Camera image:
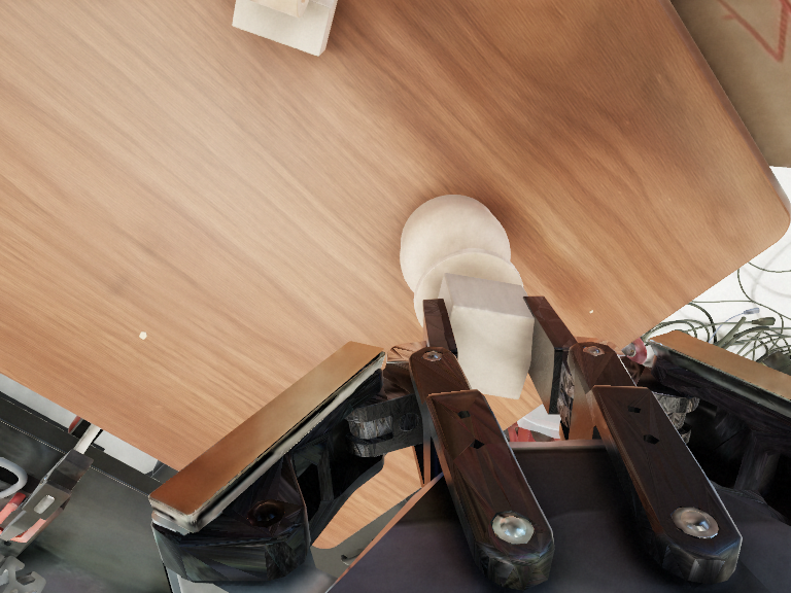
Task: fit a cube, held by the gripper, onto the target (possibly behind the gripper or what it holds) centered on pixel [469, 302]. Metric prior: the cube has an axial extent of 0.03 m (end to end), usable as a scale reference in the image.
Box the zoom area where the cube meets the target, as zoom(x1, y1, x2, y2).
zoom(360, 190, 570, 400)
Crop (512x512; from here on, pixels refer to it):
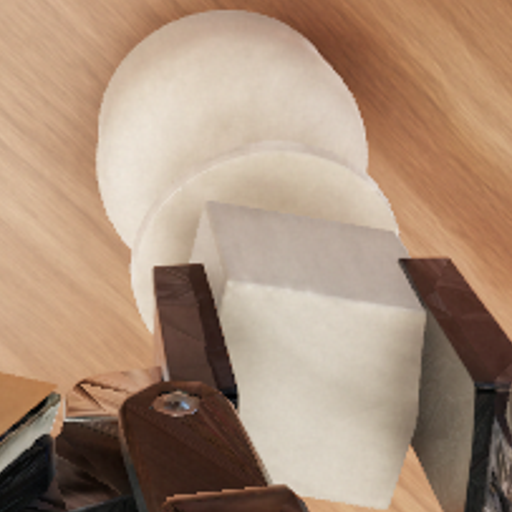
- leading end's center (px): (276, 302)
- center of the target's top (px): (267, 274)
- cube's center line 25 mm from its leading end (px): (303, 381)
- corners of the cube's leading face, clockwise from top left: (204, 195), (396, 230), (344, 402), (162, 371)
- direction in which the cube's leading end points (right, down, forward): [0.01, -0.37, 0.93]
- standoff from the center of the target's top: 5 mm
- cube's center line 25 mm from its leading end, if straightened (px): (309, 402)
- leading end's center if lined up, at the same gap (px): (273, 291)
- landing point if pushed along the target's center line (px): (270, 284)

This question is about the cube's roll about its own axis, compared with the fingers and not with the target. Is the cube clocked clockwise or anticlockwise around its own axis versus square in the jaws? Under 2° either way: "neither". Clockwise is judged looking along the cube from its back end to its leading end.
clockwise

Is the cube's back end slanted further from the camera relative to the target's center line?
no
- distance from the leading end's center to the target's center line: 2 mm
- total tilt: 8°
